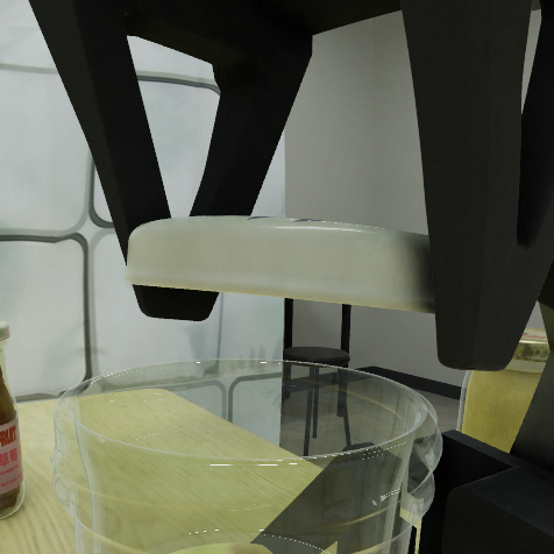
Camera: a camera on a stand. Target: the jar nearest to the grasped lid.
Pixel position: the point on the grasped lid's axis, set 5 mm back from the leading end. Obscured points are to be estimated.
[317, 266]
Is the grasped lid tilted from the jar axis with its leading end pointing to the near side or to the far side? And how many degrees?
near side, 4 degrees
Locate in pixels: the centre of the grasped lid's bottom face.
[314, 298]
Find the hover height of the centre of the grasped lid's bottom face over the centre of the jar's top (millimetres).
13 mm
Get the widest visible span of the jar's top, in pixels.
380 px
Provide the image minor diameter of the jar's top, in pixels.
103 px
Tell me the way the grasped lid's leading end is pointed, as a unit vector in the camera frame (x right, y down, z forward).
[-0.07, 0.98, 0.18]
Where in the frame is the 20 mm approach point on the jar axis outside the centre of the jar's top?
[247, 249]
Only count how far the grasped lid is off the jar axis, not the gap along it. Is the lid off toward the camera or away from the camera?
away from the camera
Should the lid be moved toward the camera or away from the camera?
toward the camera
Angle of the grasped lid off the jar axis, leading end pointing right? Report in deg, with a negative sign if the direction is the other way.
-4
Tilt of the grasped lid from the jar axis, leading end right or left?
left
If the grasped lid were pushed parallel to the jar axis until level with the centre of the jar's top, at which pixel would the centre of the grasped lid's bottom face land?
[311, 377]
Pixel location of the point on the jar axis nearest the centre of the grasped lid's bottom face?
[247, 303]
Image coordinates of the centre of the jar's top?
[246, 393]
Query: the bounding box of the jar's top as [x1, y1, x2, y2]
[55, 357, 434, 460]
